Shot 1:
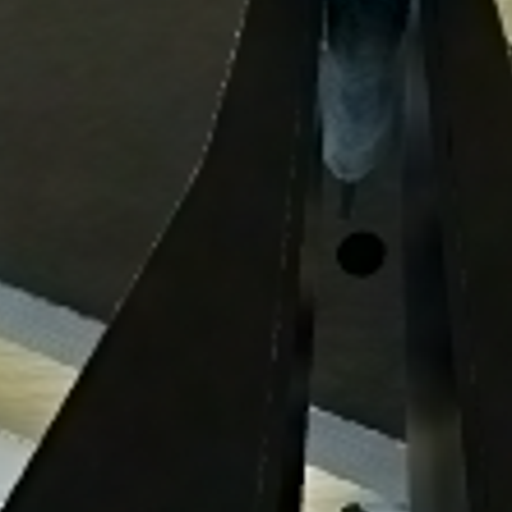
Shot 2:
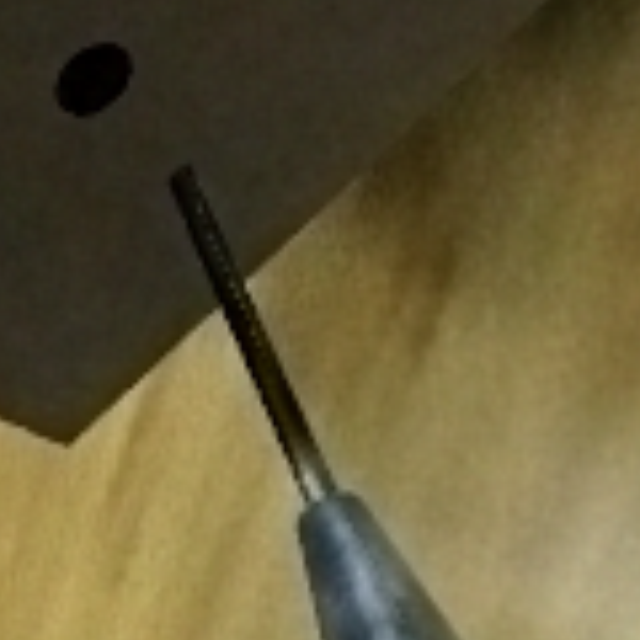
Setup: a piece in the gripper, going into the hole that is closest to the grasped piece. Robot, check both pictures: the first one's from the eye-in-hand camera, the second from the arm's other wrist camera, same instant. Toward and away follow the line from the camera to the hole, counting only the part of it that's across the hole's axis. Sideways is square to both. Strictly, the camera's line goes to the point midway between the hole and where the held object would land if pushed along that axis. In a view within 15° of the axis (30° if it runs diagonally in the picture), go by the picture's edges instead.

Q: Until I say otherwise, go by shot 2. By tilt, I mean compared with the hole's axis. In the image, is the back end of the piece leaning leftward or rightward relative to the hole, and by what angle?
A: Leftward, 13°
